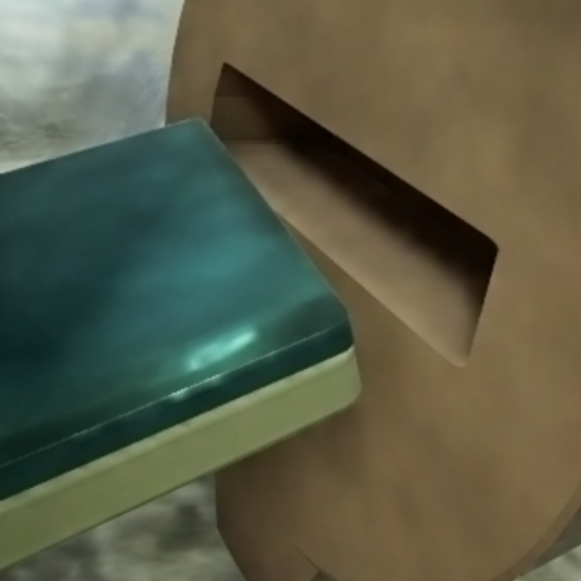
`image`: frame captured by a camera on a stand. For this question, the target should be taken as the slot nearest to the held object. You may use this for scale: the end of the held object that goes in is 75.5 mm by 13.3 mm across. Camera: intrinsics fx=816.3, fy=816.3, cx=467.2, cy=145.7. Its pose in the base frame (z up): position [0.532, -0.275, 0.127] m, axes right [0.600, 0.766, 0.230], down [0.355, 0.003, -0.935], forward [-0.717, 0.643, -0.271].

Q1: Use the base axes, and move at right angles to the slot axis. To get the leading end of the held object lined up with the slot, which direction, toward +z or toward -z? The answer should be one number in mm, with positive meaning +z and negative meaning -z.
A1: 4.7
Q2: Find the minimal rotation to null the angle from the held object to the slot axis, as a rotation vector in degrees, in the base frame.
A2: [-22, -1, 9]
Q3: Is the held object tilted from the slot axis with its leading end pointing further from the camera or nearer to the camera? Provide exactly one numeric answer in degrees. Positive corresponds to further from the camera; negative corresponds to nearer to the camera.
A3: -18
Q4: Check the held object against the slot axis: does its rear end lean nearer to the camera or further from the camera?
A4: Further
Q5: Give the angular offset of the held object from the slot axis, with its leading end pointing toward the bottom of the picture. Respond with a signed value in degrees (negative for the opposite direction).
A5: -15
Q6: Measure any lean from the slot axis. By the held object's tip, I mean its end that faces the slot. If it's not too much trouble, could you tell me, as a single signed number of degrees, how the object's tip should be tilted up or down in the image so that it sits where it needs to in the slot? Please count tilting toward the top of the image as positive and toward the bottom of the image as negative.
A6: -15°
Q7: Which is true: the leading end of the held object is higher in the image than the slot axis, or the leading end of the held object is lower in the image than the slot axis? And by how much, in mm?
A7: Lower, 5.6 mm
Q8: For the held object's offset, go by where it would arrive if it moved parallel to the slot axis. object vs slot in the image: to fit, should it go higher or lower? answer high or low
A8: high
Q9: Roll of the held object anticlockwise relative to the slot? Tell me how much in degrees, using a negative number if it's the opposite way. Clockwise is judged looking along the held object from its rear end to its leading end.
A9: 3
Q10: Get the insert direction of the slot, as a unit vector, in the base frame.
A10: [-0.05, 1.00, 0.00]
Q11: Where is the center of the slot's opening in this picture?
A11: [318, 186]
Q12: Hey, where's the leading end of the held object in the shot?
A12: [268, 225]
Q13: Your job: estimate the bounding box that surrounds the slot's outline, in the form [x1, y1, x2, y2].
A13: [208, 69, 498, 362]
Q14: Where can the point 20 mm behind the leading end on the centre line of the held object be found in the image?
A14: [132, 273]
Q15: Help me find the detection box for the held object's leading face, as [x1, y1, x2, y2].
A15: [199, 113, 374, 401]
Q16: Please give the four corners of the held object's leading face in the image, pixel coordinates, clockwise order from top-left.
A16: [199, 113], [356, 313], [374, 401], [216, 174]
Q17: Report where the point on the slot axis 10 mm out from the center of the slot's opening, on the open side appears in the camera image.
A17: [262, 189]
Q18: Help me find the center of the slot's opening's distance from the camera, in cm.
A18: 13.4 cm
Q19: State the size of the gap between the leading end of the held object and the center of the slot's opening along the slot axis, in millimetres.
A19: 9.8 mm
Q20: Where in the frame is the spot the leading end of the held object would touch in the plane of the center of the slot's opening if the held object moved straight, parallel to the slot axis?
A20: [323, 220]
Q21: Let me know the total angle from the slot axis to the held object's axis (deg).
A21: 24 deg
